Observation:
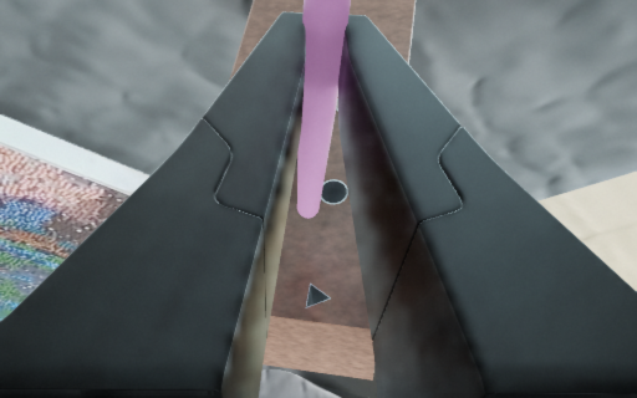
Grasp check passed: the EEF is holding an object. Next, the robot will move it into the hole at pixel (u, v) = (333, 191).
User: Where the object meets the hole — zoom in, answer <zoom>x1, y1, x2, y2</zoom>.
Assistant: <zoom>210, 120, 390, 300</zoom>
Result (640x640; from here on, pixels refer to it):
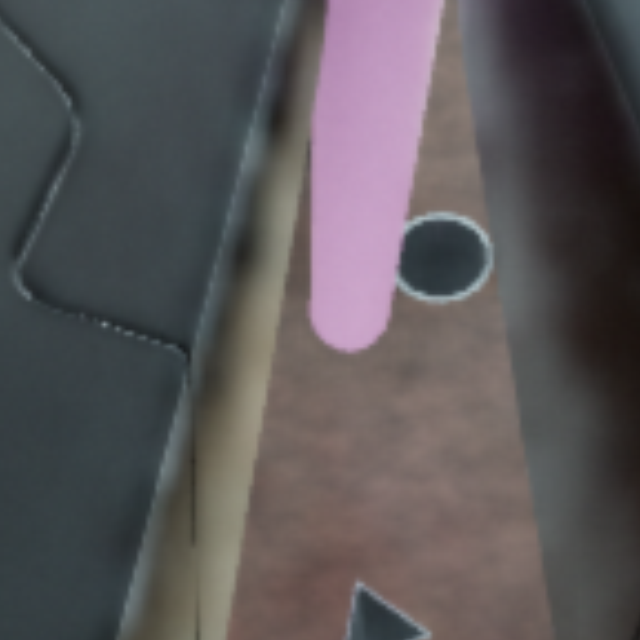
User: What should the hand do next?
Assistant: Swing the object's rear end 6 degrees left and 2 degrees to the far side, pivoting on its leading end. Move the object 7.0 mm right and 12.7 mm to the far side. Then guide it straight in.
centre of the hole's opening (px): [440, 257]
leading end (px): [348, 320]
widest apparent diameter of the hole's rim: 94 px
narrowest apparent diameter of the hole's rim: 78 px
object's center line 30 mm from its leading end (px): [371, 71]
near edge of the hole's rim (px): [443, 297]
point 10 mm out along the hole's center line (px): [436, 184]
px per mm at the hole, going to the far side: 11.0
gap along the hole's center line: 12.9 mm
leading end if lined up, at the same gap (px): [435, 161]
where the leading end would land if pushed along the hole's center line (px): [359, 409]
